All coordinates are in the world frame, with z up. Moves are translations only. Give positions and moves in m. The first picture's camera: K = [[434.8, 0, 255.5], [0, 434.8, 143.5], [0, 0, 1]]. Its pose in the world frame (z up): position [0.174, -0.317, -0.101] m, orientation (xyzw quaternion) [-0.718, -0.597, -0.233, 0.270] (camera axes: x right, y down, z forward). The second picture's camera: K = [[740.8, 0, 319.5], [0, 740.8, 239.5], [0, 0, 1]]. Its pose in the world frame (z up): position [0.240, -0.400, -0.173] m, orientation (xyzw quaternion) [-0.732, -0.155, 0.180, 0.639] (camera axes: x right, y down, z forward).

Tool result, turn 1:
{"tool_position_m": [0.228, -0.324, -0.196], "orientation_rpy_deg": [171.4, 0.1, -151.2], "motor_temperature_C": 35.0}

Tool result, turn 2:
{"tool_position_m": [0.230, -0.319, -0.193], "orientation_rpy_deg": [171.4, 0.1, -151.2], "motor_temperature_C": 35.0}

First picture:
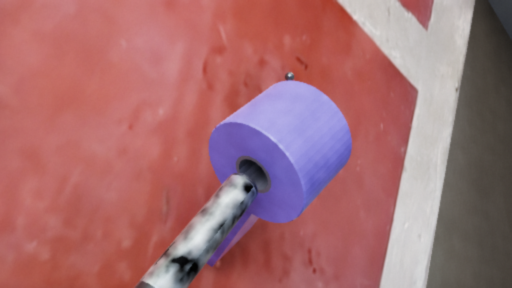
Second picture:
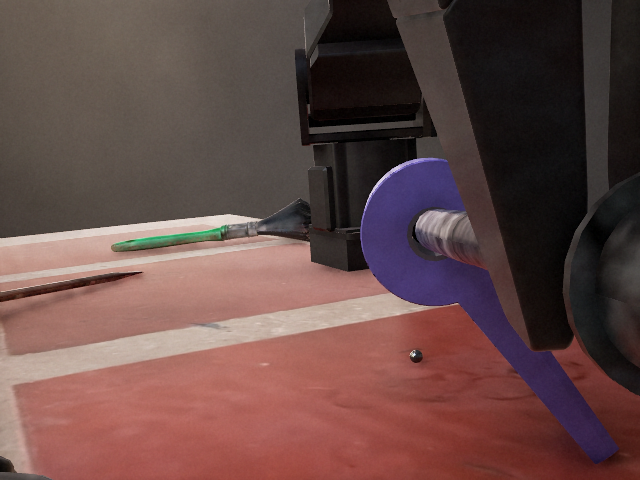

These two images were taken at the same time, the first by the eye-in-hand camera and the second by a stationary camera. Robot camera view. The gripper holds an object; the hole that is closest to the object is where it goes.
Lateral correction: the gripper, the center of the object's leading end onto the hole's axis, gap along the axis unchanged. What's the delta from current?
[0.000, 0.000, -0.002]
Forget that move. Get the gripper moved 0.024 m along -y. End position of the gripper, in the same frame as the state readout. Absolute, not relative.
[0.230, -0.343, -0.193]
